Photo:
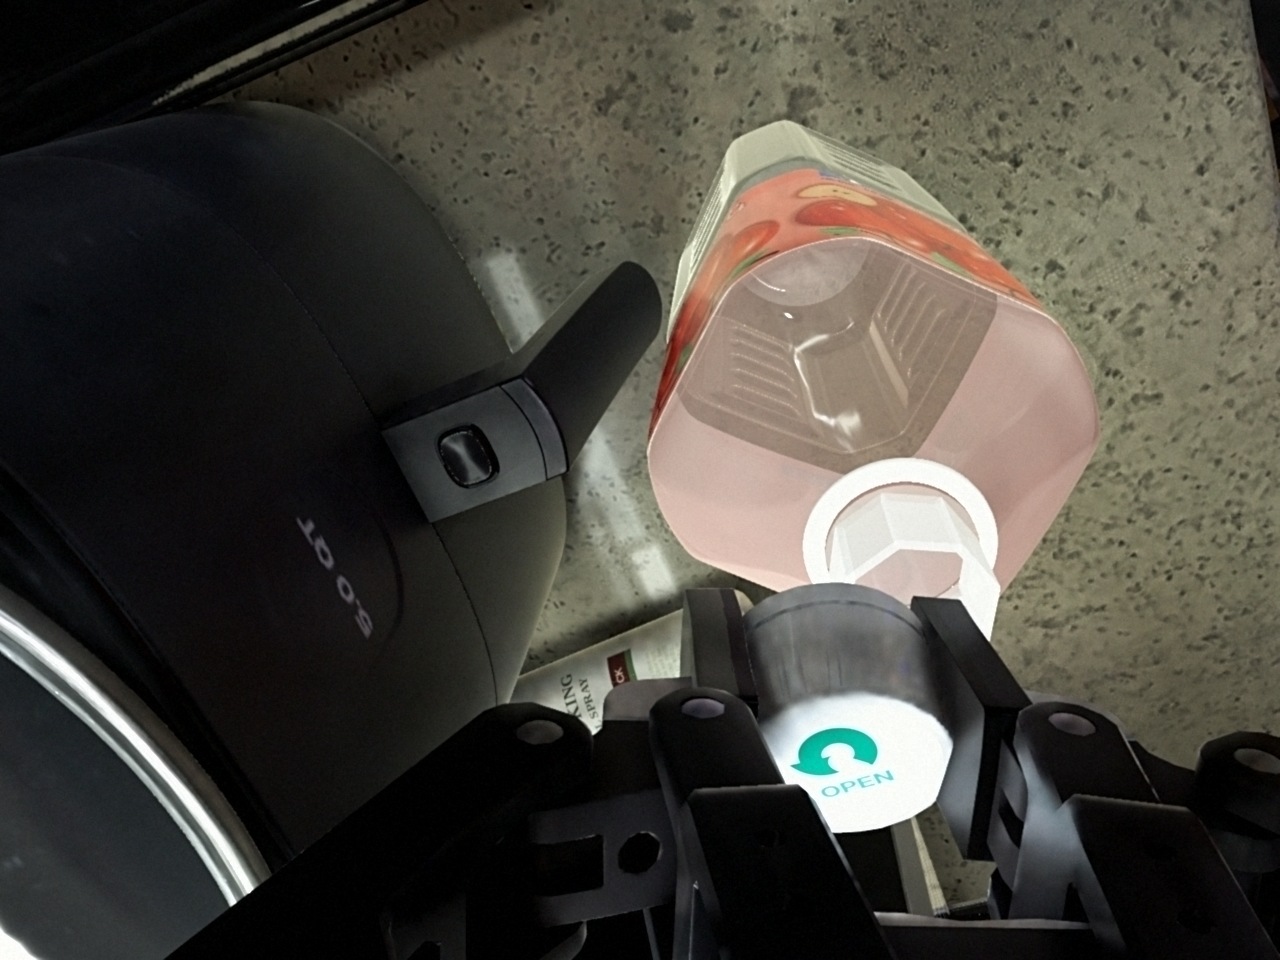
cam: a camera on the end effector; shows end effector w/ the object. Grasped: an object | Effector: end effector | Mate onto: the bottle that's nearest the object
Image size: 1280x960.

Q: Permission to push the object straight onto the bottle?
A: No. Swing the object's back end 12° to the near side, pivoting on its leading end. Shift the object 15.6 mm right and 0.8 mm to the near side. Then push it straight on.
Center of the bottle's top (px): [918, 609]
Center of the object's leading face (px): [824, 658]
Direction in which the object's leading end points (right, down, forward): [0.03, -0.59, 0.81]
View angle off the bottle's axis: 32°
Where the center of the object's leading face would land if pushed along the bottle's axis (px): [820, 635]
